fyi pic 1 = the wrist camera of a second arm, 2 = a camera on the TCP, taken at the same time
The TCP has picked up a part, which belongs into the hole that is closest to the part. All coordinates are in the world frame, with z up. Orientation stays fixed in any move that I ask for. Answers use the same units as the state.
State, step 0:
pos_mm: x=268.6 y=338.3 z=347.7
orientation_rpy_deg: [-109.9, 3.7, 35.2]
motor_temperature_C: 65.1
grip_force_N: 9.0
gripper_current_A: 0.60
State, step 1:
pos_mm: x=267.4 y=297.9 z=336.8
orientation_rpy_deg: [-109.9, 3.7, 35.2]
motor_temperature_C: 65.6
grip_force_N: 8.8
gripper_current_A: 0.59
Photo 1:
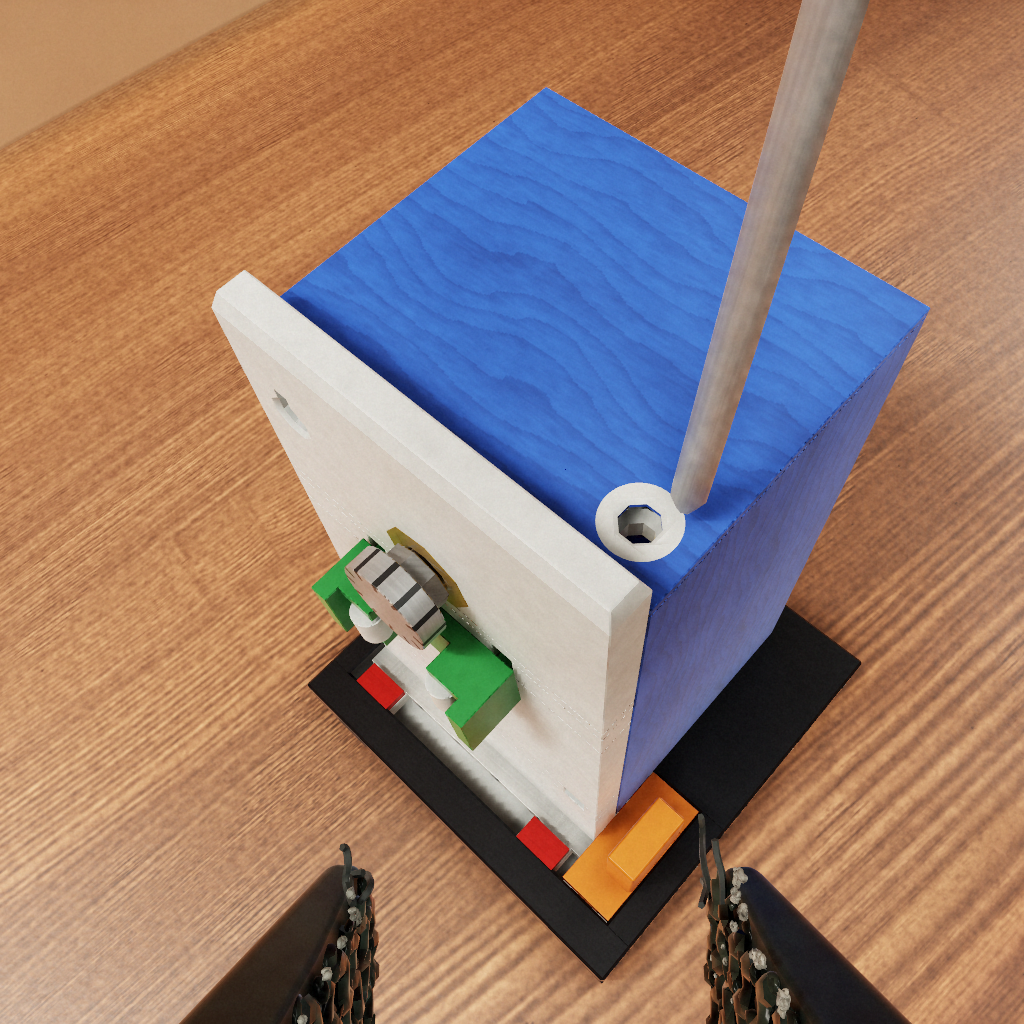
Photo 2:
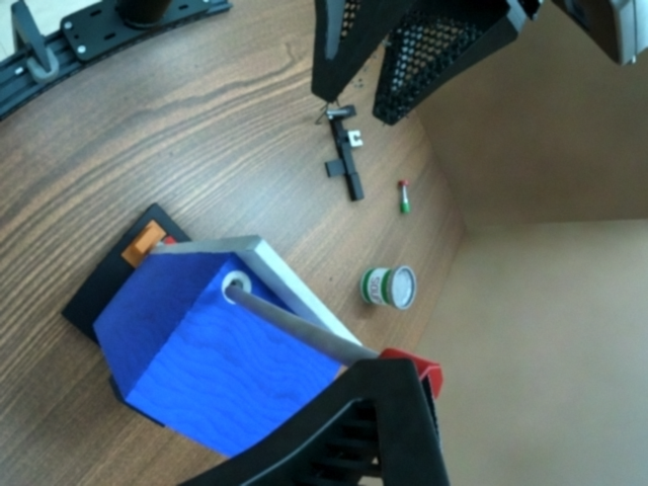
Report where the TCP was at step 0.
x=268.6 y=338.3 z=347.7

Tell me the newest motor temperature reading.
65.6 C

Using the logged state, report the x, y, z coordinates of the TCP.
x=267.4 y=297.9 z=336.8

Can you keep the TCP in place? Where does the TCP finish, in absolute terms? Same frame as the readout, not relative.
x=267.4 y=297.9 z=336.8
